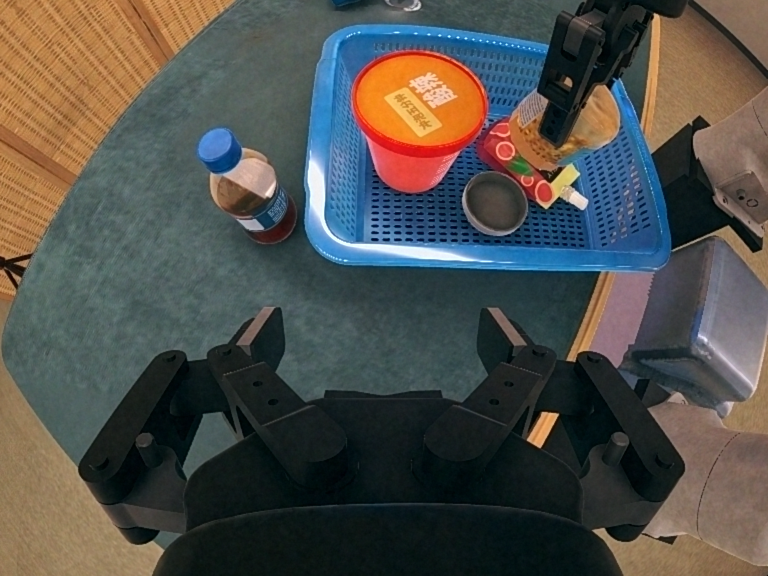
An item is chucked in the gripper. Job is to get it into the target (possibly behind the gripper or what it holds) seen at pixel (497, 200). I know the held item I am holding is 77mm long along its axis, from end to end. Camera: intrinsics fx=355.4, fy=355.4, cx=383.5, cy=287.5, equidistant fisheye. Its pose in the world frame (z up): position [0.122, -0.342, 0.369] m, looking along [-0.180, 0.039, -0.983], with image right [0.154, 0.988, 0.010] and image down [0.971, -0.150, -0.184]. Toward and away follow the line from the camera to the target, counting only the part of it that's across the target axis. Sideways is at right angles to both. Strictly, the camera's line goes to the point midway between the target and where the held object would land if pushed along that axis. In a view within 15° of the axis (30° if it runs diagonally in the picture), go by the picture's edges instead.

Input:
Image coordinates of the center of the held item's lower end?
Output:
(537, 138)
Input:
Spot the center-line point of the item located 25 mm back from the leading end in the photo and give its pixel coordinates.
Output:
(555, 125)
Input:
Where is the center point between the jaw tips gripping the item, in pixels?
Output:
(571, 121)
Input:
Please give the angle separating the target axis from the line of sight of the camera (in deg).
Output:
31
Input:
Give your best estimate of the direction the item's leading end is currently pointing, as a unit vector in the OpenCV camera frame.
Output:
[-0.25, 0.10, 0.96]
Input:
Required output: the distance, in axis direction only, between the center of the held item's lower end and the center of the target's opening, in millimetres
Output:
80
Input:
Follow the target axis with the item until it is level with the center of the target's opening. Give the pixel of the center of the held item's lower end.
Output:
(509, 179)
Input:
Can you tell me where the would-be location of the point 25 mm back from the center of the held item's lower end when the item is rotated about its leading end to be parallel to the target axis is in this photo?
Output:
(548, 122)
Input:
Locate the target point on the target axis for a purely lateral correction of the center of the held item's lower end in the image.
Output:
(525, 162)
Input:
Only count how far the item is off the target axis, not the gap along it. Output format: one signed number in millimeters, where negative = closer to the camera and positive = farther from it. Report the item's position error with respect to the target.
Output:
31
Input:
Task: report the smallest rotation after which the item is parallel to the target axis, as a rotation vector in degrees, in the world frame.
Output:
[13, -7, 0]
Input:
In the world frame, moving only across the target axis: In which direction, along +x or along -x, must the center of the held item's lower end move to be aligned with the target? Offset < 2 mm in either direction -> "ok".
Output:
+x
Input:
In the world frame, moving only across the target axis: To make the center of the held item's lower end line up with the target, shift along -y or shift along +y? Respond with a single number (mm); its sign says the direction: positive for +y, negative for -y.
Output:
-21
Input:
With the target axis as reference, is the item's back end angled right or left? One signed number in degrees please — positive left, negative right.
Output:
-14
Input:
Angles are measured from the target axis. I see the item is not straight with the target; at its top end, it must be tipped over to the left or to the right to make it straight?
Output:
It must be tipped to the left.
